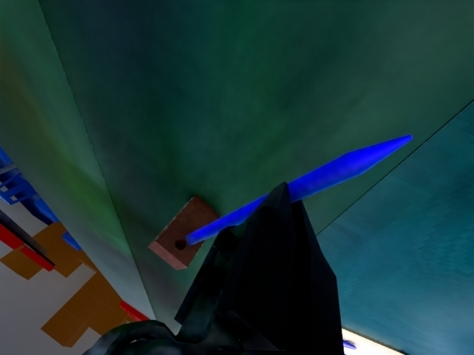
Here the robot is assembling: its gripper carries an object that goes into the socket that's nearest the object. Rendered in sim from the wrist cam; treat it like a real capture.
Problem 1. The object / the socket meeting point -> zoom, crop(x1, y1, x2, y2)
crop(140, 200, 240, 300)
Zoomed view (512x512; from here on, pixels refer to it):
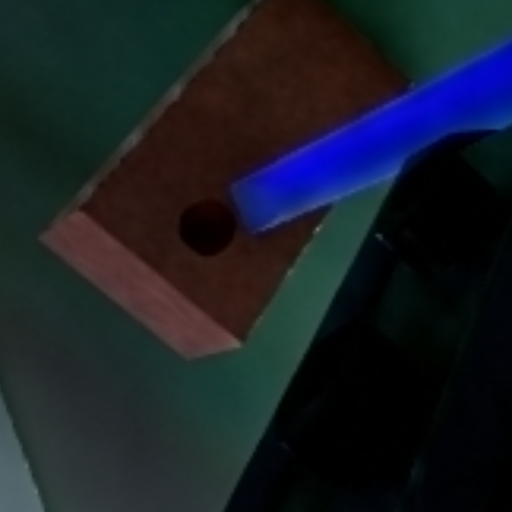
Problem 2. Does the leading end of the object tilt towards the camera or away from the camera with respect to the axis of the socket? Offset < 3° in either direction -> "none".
none
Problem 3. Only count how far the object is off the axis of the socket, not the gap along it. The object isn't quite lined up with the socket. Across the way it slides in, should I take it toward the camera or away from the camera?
toward
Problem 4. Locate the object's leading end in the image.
(241, 209)
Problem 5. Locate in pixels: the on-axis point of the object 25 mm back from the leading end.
(313, 176)
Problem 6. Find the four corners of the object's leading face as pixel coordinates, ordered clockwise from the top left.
(227, 187), (233, 184), (255, 232), (249, 236)
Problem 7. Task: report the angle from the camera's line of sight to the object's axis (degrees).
25.2
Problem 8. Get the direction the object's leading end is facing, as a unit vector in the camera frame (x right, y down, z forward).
[-0.59, 0.42, 0.69]
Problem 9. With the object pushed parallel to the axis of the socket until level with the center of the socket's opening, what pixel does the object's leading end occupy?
(220, 220)
